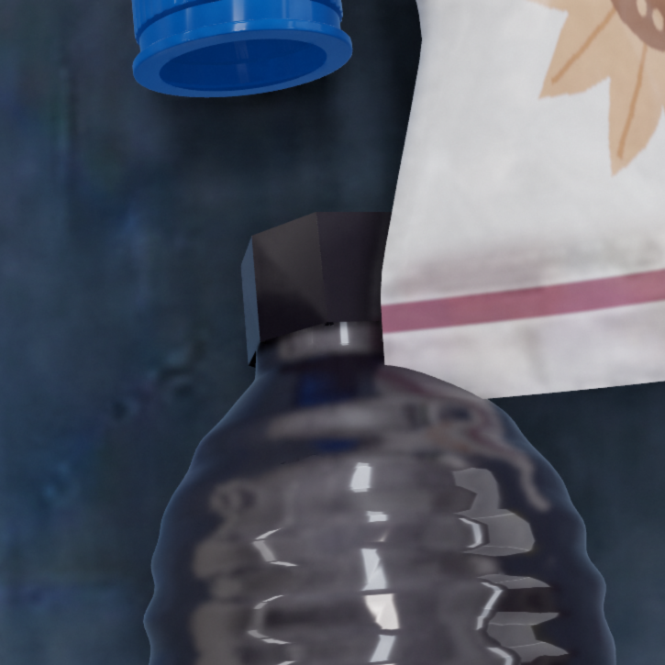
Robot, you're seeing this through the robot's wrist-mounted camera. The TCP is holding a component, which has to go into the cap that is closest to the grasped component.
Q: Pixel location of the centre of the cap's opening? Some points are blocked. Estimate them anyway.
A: (243, 66)
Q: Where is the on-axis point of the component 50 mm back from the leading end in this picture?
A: (372, 623)
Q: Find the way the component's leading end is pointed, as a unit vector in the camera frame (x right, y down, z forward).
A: [-0.07, -0.95, 0.30]
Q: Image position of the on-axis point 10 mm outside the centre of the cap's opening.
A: (250, 133)
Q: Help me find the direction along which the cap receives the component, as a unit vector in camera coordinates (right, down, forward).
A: [-0.11, -0.99, 0.00]
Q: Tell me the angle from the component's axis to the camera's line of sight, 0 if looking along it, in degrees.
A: 67.0°
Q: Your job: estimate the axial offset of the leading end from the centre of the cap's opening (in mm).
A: 29.5 mm
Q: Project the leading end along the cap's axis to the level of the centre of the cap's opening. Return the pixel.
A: (309, 39)
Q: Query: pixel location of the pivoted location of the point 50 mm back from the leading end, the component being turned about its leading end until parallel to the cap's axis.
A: (371, 609)
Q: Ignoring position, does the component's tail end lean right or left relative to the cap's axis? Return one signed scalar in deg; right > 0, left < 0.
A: -0.7
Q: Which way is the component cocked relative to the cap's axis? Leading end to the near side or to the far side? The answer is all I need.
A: Far side
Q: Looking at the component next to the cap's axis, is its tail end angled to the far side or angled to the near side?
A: Near side
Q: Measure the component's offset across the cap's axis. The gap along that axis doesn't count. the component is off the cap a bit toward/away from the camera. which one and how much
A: toward, 9.1 mm
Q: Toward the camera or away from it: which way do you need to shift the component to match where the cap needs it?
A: Away
